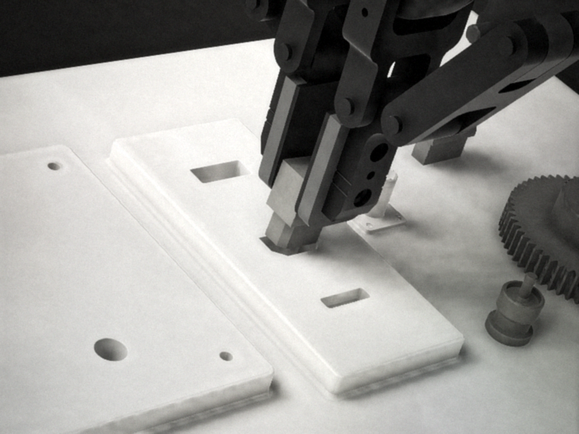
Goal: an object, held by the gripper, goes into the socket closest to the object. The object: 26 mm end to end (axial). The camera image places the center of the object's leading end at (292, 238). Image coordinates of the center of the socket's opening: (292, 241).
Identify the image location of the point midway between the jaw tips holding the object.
(315, 179)
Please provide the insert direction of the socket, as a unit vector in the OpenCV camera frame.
[-0.26, 0.79, 0.55]
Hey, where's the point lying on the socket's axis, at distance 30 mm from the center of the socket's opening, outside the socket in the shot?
(320, 160)
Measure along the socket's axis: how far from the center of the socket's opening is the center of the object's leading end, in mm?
1.2 mm
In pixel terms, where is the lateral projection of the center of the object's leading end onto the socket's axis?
(293, 238)
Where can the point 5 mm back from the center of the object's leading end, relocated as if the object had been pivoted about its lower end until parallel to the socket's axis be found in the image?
(297, 224)
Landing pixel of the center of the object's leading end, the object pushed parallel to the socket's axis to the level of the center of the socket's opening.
(291, 241)
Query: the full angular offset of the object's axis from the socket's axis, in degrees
4.4°
